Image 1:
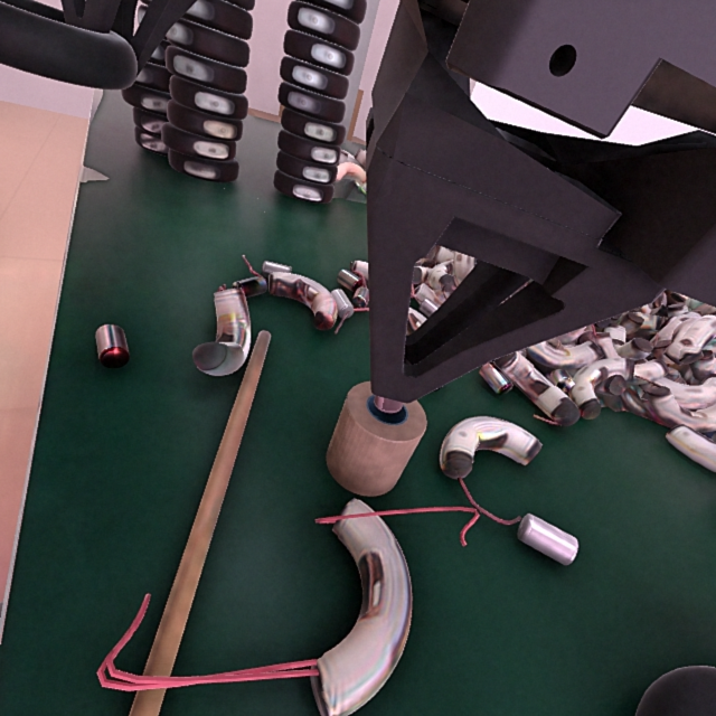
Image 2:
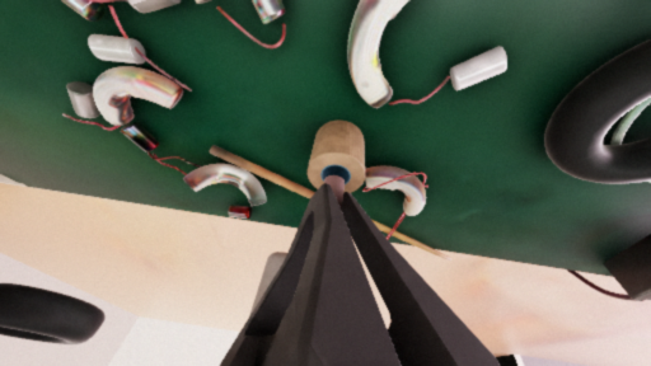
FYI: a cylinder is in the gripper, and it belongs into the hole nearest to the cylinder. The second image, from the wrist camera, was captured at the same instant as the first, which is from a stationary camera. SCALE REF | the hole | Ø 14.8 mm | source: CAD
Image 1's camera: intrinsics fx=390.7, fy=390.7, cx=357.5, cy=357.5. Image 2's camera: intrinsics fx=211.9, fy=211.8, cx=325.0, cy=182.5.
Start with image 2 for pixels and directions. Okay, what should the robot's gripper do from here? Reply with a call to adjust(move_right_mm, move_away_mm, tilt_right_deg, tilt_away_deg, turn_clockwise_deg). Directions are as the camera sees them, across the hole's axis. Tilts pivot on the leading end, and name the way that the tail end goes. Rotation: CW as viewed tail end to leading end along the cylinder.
adjust(0.2, -0.5, 2, -11, 0)
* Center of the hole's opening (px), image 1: (387, 408)
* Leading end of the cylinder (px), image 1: (388, 403)
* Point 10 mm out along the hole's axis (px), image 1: (396, 389)
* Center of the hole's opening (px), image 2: (335, 176)
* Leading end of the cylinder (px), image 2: (334, 180)
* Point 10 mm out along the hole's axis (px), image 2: (334, 189)
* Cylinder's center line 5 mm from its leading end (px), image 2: (333, 188)
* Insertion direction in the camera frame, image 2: [0.11, -0.71, 0.70]
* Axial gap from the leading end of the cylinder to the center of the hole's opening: 3 mm
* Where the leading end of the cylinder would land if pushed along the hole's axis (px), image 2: (335, 176)
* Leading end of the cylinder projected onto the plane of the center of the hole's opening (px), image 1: (385, 408)
